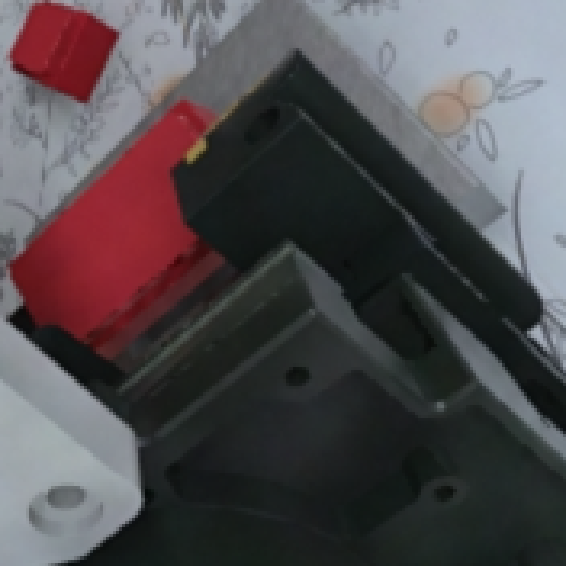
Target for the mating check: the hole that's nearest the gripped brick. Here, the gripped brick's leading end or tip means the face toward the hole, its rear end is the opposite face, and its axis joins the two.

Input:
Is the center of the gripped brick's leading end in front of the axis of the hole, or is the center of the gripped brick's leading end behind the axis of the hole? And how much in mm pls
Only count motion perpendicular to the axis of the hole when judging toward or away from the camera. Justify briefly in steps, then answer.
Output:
Leading end at (160, 236), hole at (190, 239)
Gap along the axis ≈ 12.8 mm
Pushed straight in, it lands at (188, 246)
Its miss has a component of 1.2 px toward the viewer
Scale that way ≈ 2.9 px/mm
Offset = 1.2 / 2.9 = 0.4 mm
Final answer: 0.4 mm in front

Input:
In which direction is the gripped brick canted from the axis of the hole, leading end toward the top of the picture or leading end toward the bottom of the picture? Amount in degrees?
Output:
8° up

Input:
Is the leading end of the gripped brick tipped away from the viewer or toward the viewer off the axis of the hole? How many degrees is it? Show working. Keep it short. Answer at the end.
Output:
Leading end at (160, 236)
20 mm back along its center line: (123, 236)
If it were straight, that would be at (108, 219)
The difference has a component of 16.8 px toward the viewer
At about 3.03 px/mm, that's 16.8 / 3.03 = 5.5 mm
Its rear end leans asin(5.5 / 20) = 16° that way, so its leading end points away from the viewer
Final answer: 16° away

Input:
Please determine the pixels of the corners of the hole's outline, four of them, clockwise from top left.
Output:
(92, 264), (246, 119), (310, 207), (132, 360)

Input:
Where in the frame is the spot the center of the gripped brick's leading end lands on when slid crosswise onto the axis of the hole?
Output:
(161, 229)
